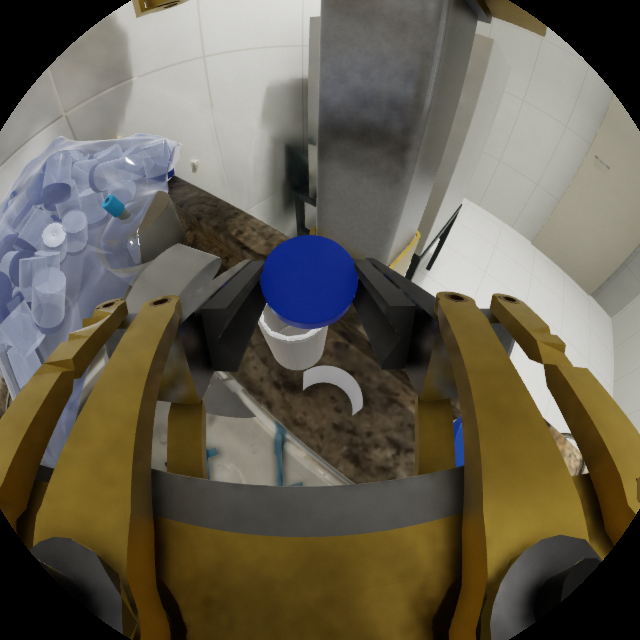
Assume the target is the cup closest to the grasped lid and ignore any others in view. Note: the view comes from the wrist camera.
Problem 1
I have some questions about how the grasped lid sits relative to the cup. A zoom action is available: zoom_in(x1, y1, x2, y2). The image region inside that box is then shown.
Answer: zoom_in(250, 210, 430, 390)
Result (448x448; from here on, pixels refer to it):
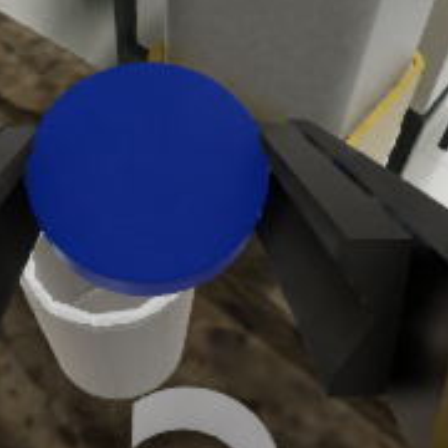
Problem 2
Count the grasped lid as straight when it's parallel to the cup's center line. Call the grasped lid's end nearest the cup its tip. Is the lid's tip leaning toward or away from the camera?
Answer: It's leaning away from the camera.
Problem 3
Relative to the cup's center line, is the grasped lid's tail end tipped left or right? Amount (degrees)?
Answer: left, 1.0 degrees
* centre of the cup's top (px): (106, 242)
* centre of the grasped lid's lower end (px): (147, 184)
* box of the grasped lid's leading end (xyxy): [34, 87, 261, 296]
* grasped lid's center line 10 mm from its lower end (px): (147, 163)
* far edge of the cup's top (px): (103, 174)
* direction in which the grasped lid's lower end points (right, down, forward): [-0.03, 0.26, 0.97]
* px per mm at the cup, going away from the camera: 3.7
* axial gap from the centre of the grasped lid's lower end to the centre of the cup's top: 22.0 mm
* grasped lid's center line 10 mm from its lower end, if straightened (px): (147, 151)
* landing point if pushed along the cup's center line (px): (149, 244)
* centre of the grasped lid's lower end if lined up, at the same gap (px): (99, 182)
